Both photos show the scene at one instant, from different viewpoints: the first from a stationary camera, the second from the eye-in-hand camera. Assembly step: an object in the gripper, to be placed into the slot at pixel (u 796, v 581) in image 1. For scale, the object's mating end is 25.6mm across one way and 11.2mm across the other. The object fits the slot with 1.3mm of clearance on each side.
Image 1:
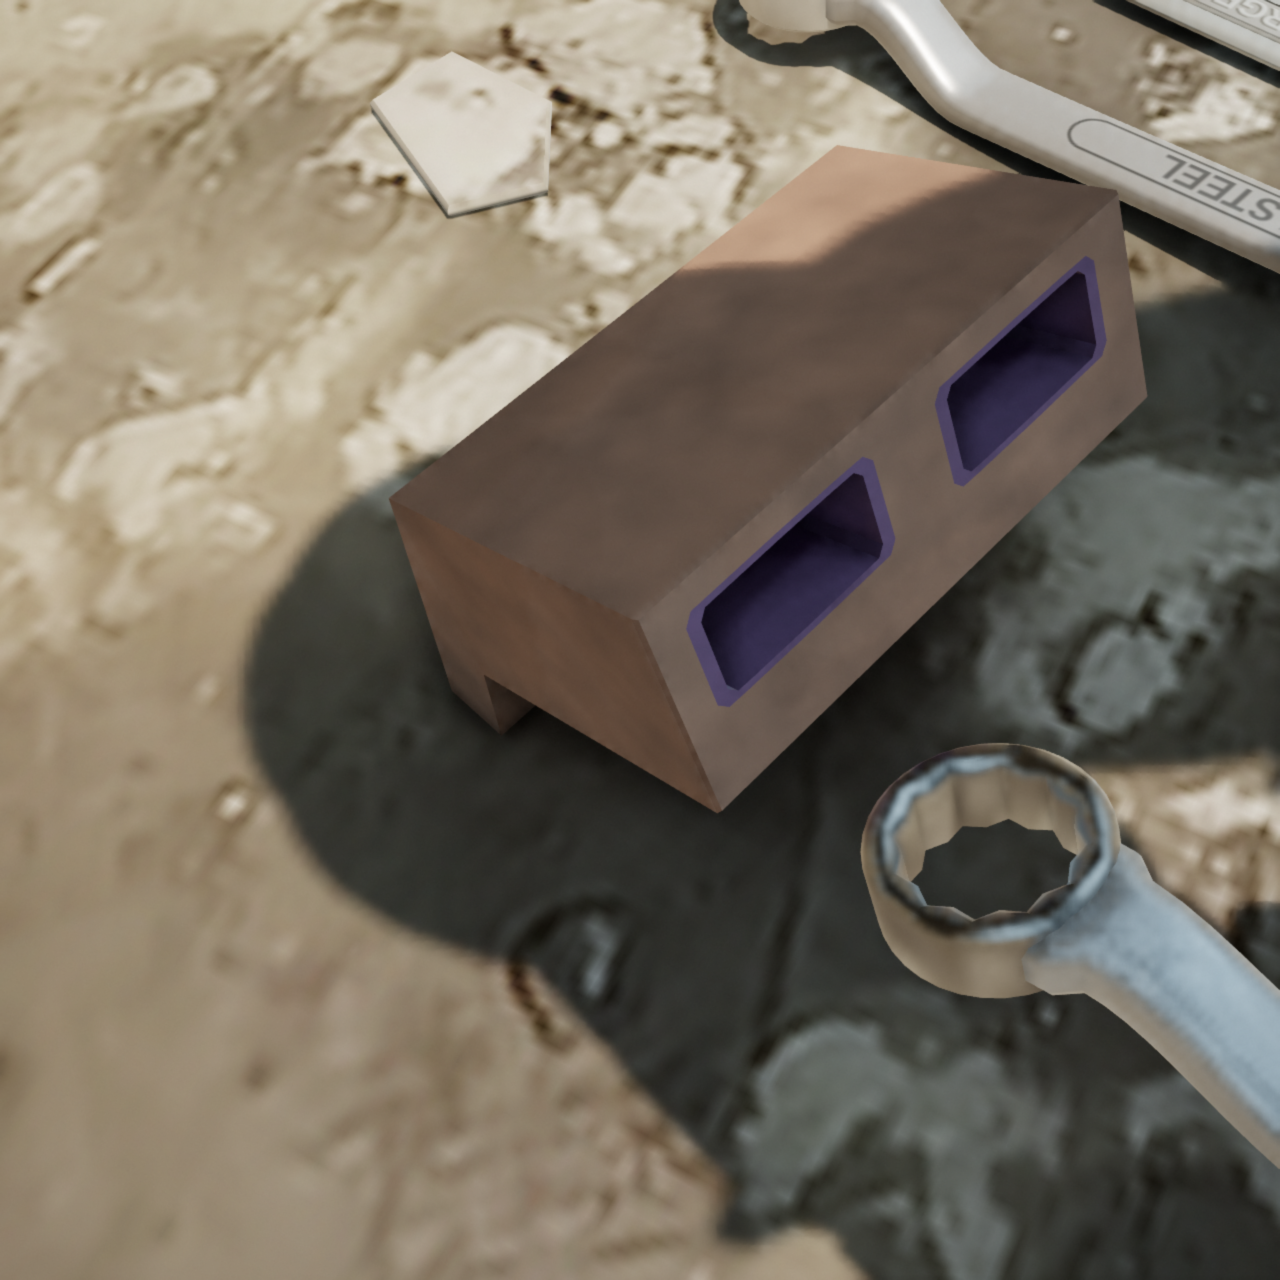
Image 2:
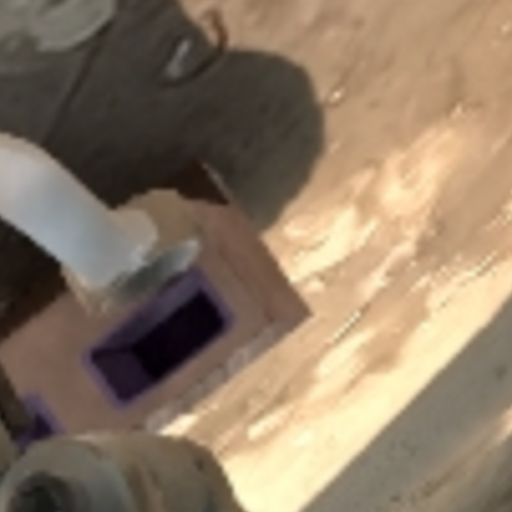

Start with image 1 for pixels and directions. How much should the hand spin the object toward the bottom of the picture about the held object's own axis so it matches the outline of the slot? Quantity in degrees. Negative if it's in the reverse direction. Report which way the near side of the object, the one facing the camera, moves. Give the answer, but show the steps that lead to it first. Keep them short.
Across its leading end, its midline runs from (860, 848) to (930, 775)
Matched to the slot, that would run from (860, 848) to (930, 775)
So it's rolled about 0°
Final answer: 0
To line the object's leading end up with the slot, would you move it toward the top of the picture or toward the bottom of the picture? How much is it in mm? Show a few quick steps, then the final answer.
Leading end at (895, 811), slot at (796, 581)
Gap along the axis ≈ 26.6 mm
Pushed straight in, it lands at (726, 721)
Its miss has a component of 156.1 px toward the bottom of the picture
Scale that way ≈ 8.44 px/mm
Offset = 156.1 / 8.44 = 18.5 mm
Final answer: up, 18.5 mm
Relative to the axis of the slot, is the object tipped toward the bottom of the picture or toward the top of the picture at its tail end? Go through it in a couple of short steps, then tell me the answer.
Leading end at (895, 811)
30 mm back along its center line: (1138, 949)
If it were straight, that would be at (1135, 939)
The difference has a component of 9.0 px toward the bottom of the picture
At about 10.52 px/mm, that's 9.0 / 10.52 = 0.9 mm
Its tail end leans asin(0.9 / 30) = 2° that way, so its leading end points toward the top of the picture
Final answer: down
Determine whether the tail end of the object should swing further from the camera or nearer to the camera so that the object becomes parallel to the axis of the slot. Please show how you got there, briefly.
Leading end at (895, 811)
30 mm back along its center line: (1138, 949)
If it were straight, that would be at (1135, 939)
The difference has a component of 8.5 px further from the camera
At about 4.57 px/mm, that's 8.5 / 4.57 = 1.9 mm
Its tail end leans asin(1.9 / 30) = 4° that way, so its leading end points nearer to the camera
Final answer: nearer
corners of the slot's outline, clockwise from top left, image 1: (697, 613), (860, 466), (885, 552), (731, 697)
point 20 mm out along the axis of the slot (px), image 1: (925, 636)
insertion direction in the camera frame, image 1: [-0.64, -0.33, 0.69]
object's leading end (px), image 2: (155, 256)
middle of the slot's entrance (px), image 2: (157, 340)
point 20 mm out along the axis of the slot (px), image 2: (129, 344)
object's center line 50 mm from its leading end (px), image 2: (56, 237)
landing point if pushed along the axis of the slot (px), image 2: (190, 257)
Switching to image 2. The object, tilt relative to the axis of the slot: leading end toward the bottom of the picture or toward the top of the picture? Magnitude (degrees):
down, 3 degrees
